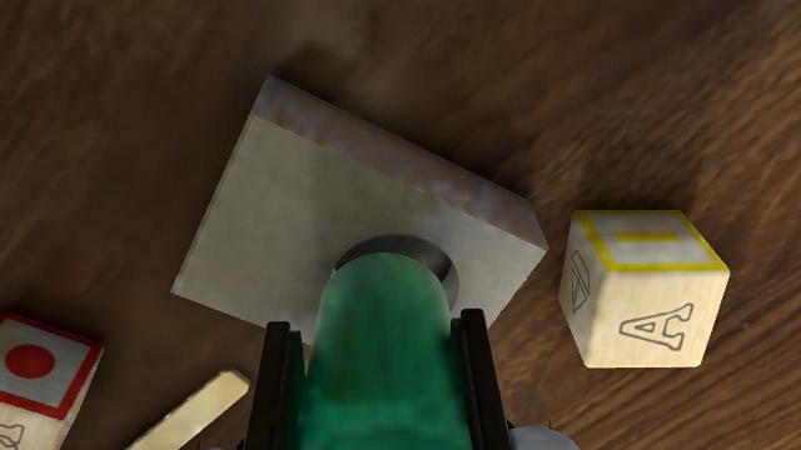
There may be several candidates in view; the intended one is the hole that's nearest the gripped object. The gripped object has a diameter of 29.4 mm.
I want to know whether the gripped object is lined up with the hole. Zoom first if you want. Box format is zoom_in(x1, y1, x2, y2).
zoom_in(200, 110, 540, 450)
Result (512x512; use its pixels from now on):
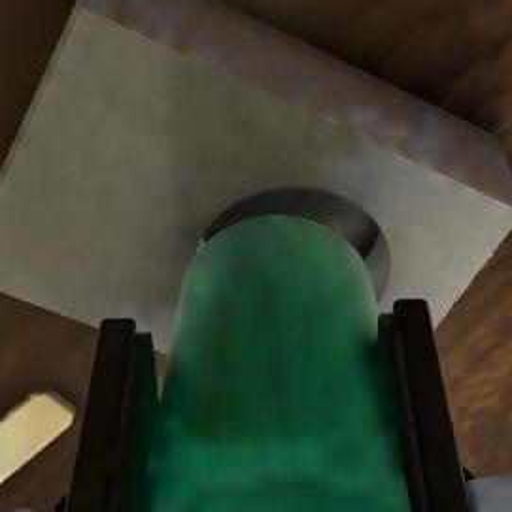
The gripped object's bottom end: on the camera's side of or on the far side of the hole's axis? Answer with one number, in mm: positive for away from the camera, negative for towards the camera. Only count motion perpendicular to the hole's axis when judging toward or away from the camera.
+1.5
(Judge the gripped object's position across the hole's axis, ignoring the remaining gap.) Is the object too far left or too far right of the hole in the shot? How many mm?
Left, 2.6 mm
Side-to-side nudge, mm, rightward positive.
2.6 mm
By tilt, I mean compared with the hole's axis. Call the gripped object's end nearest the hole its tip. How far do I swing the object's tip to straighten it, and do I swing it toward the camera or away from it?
9°, toward the camera
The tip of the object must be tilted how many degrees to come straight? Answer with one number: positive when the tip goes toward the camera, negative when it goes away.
+9°
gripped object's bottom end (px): [277, 300]
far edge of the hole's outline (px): [295, 345]
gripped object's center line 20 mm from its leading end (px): [278, 373]
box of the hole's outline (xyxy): [195, 186, 390, 345]
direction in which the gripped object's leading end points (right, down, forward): [-0.03, -0.36, 0.93]
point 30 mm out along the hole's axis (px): [299, 406]
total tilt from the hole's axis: 9 deg
